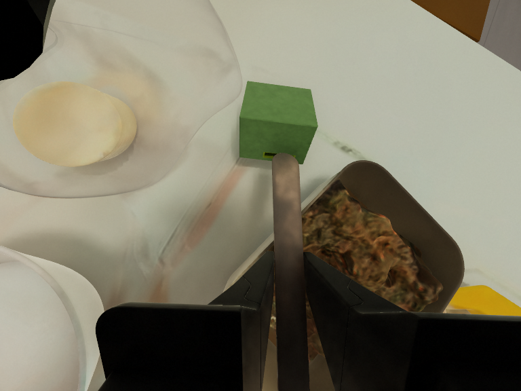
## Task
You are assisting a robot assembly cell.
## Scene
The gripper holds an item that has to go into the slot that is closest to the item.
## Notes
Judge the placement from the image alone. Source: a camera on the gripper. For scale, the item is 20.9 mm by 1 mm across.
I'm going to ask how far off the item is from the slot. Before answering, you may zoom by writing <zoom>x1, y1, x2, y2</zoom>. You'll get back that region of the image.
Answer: <zoom>200, 80, 380, 260</zoom>
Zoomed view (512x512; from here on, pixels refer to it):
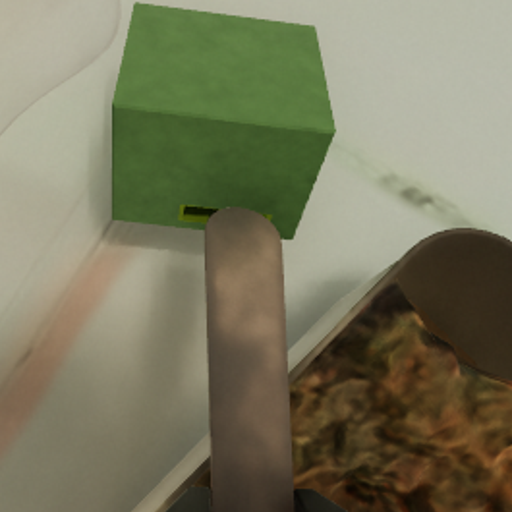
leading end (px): (242, 208)
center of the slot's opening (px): (224, 217)
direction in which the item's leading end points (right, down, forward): [0.05, -0.83, 0.55]
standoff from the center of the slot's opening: 13.5 mm
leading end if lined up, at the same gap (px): (224, 249)
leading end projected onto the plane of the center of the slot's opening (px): (241, 176)
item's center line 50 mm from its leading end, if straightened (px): (246, 365)
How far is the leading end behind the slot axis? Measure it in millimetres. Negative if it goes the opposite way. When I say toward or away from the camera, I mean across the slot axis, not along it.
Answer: -15.4
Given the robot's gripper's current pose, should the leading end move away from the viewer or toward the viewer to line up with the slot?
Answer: away
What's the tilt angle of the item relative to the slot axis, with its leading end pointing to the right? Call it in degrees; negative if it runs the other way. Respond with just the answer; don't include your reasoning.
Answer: -1
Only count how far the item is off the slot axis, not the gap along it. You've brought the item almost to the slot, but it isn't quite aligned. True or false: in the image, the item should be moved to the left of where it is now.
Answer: True
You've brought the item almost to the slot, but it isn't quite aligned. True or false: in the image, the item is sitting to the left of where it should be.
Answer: False
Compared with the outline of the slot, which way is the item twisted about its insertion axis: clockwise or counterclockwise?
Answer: It's twisted clockwise.
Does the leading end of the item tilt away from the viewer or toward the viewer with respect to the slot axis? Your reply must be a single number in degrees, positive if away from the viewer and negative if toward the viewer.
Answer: -2
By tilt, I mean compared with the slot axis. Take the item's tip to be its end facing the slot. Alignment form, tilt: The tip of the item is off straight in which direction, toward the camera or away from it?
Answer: The tip is off straight by 2° toward the camera.
